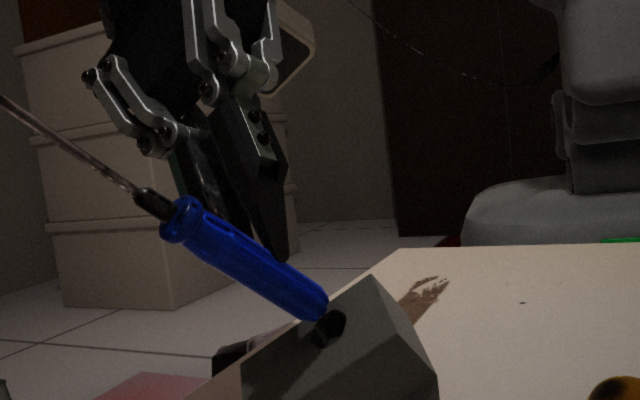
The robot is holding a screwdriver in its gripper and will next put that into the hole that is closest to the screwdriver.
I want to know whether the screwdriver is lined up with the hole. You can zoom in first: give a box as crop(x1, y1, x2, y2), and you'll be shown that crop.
crop(220, 180, 430, 390)
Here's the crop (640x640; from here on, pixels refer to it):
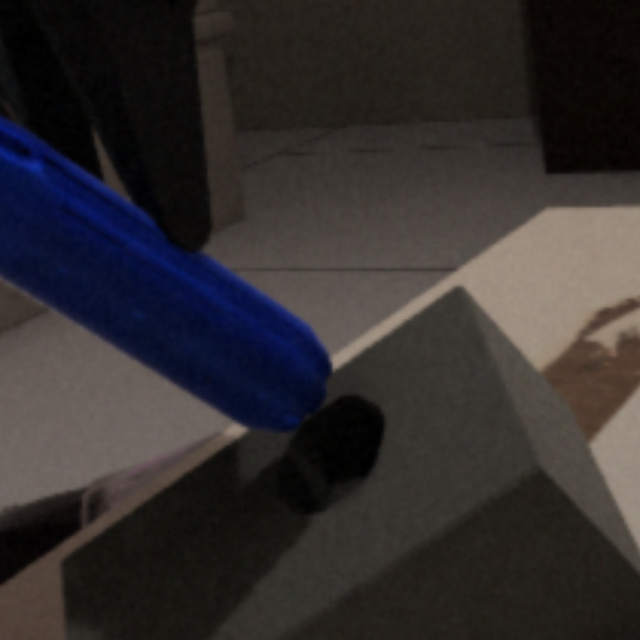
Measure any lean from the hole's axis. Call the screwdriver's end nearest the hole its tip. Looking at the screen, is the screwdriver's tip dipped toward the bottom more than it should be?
No
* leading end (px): (303, 392)
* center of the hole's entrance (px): (329, 453)
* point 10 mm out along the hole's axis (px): (281, 407)
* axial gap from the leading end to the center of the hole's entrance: 8.5 mm
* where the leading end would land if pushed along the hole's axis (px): (343, 431)
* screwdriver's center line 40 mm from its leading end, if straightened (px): (89, 182)
